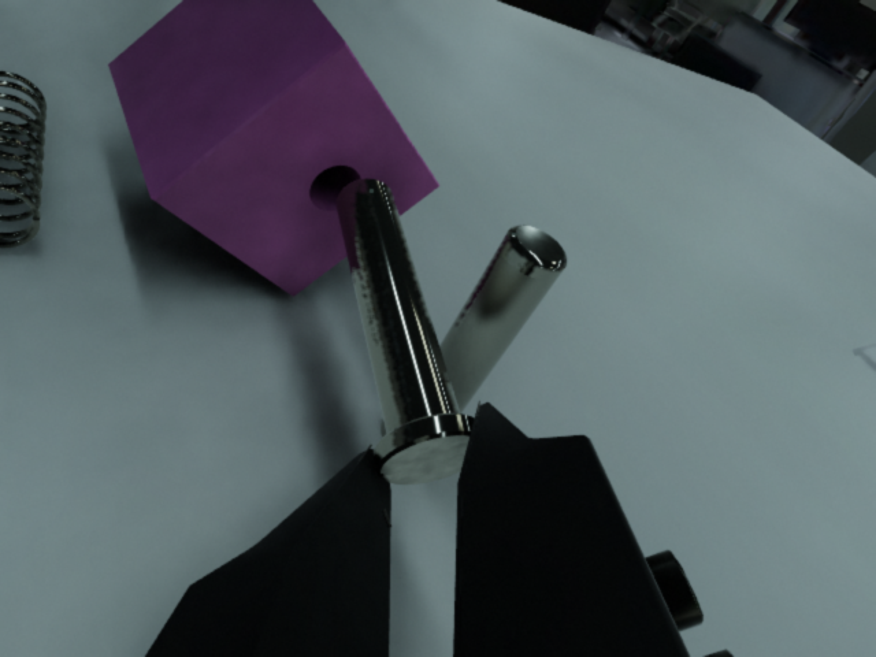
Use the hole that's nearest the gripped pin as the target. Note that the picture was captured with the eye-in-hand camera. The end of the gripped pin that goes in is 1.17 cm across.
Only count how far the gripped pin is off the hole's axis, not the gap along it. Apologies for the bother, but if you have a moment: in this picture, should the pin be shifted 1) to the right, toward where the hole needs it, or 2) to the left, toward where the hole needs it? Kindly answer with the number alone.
2

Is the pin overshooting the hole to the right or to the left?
right

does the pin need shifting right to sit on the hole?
no

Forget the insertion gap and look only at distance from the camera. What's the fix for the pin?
Move it away from the camera.

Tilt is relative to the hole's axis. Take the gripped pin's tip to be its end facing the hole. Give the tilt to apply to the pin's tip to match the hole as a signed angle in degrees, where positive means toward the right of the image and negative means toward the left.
-12°

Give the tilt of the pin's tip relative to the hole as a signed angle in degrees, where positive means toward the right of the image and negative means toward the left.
+12°
